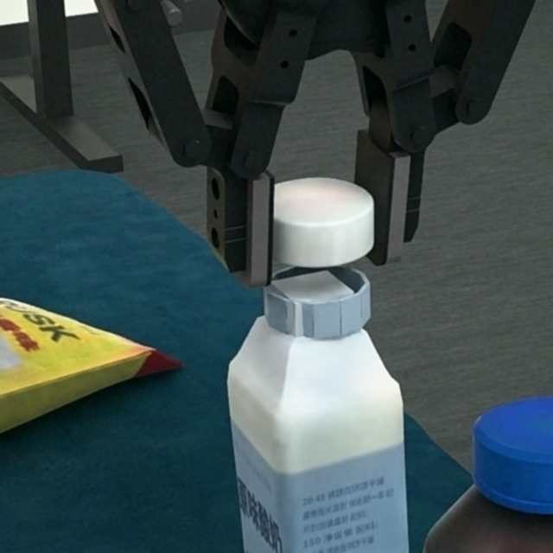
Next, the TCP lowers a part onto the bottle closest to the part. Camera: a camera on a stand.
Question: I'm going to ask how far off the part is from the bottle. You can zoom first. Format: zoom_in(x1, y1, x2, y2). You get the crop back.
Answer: zoom_in(230, 150, 450, 370)
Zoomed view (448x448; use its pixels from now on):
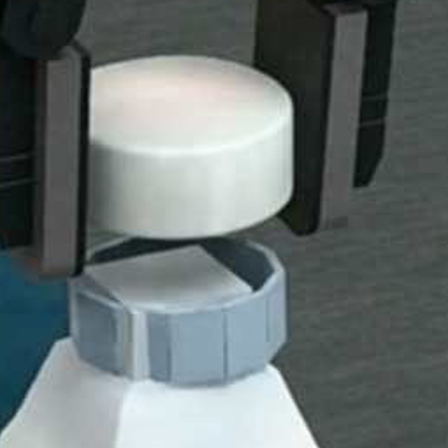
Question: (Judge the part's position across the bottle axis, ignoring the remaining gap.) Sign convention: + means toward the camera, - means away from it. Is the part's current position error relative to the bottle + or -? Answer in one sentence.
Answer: The error is -.
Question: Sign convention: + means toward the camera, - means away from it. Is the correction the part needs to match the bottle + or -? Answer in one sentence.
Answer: The correction is +.
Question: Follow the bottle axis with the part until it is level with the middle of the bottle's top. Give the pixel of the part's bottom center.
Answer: (173, 265)
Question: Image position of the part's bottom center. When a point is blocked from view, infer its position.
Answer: (171, 188)
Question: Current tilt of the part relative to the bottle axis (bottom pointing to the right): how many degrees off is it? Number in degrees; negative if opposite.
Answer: -1
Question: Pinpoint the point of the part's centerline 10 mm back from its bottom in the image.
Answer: (171, 126)
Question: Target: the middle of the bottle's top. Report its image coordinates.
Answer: (175, 271)
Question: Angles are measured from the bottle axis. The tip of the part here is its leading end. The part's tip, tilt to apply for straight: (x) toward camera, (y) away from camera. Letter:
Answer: x
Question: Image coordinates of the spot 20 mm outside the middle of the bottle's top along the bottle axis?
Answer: (172, 145)
